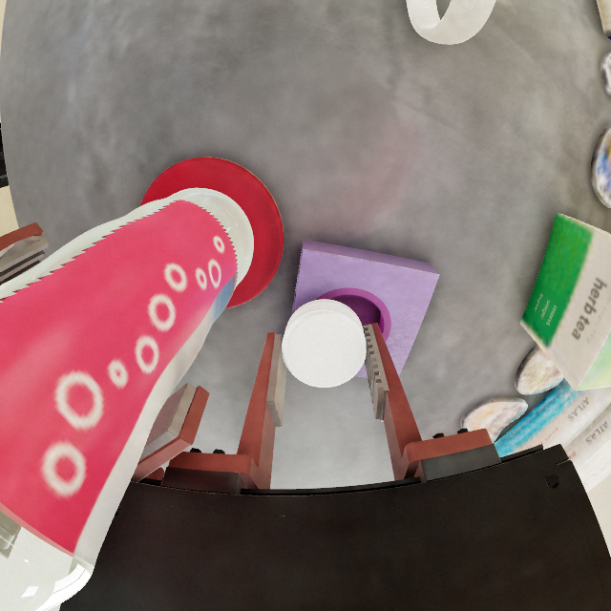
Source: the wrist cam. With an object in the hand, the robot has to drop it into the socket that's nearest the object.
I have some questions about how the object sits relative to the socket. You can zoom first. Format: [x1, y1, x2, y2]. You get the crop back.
[220, 210, 430, 420]
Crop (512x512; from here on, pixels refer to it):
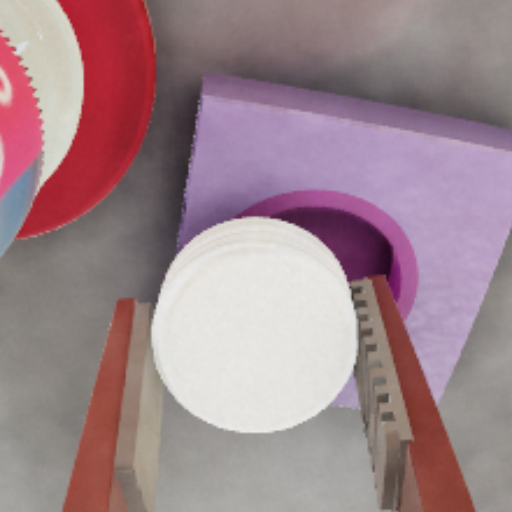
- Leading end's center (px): (255, 308)
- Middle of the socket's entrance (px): (309, 289)
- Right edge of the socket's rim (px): (401, 280)
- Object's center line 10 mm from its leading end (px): (255, 327)
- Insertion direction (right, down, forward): [0.04, -0.49, 0.87]
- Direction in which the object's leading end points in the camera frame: [0.07, -0.29, 0.96]
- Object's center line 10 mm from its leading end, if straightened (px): (256, 337)
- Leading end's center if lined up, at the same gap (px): (314, 320)
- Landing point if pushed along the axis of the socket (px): (254, 276)
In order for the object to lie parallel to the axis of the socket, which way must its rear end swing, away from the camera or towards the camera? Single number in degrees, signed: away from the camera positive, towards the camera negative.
+13
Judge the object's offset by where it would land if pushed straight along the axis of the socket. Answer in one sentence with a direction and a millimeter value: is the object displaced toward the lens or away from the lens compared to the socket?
It is displaced 4.7 mm toward the lens.
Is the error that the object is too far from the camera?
No
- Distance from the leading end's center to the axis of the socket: 13.0 mm
